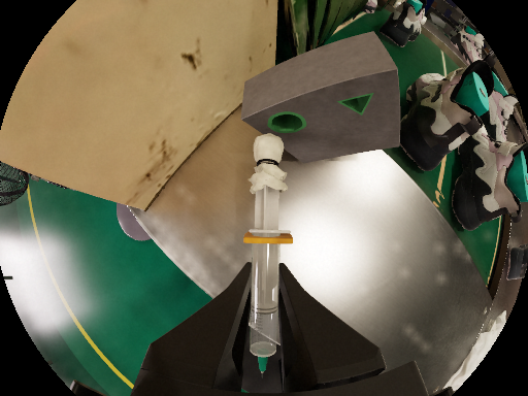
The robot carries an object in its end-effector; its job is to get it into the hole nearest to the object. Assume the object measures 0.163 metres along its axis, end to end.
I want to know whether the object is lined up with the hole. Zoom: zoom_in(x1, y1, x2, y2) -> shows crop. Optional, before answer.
zoom_in(170, 60, 340, 230)
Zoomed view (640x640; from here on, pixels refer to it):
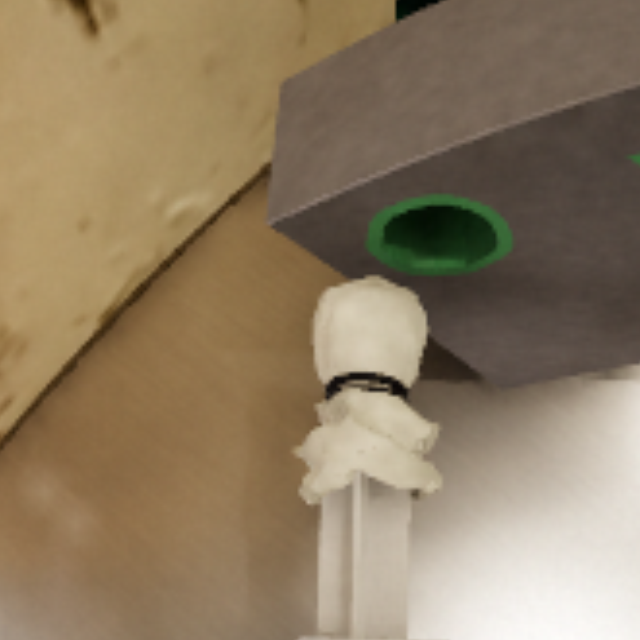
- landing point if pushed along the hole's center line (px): (372, 252)
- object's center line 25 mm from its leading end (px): (369, 426)
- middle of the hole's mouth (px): (439, 239)

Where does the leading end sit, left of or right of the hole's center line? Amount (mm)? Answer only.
11.8 mm left

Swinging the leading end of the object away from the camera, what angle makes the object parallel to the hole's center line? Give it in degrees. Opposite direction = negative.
0

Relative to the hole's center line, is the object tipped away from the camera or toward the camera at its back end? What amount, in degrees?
0°
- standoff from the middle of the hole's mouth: 7.9 mm
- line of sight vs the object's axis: 60°

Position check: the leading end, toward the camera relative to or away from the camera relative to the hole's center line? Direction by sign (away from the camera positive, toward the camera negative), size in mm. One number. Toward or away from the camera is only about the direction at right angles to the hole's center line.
4.2
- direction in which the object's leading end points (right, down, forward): [0.02, -0.98, 0.20]
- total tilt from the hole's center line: 0°
